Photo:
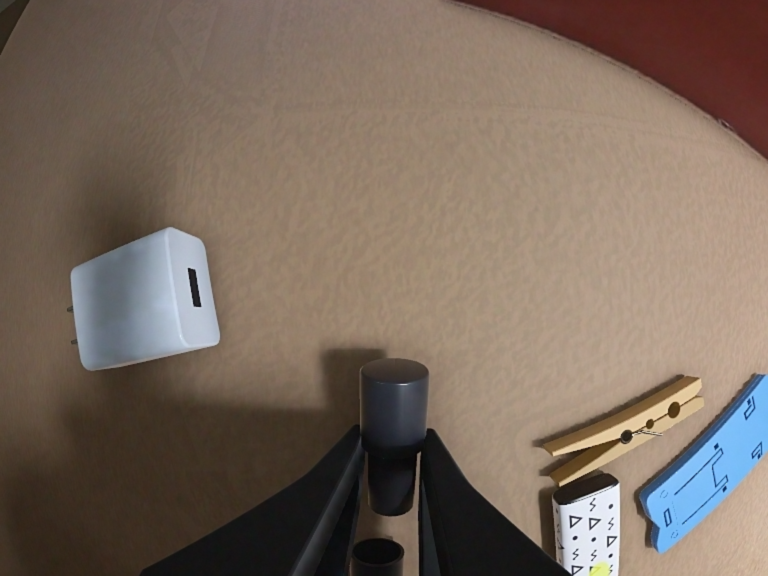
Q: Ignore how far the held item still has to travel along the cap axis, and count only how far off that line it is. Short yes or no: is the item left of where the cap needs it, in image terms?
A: No

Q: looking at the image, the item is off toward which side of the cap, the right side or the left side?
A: the right side

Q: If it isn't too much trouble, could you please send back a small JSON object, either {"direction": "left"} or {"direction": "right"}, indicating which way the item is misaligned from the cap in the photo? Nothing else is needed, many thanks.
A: {"direction": "right"}

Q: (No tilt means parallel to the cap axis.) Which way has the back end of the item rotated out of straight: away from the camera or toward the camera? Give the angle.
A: Toward the camera, 14°

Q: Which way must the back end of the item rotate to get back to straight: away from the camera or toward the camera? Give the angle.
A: Away from the camera, 14°

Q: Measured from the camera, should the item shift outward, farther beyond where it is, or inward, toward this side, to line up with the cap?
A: Outward

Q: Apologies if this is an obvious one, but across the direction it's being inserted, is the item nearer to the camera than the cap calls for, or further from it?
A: nearer
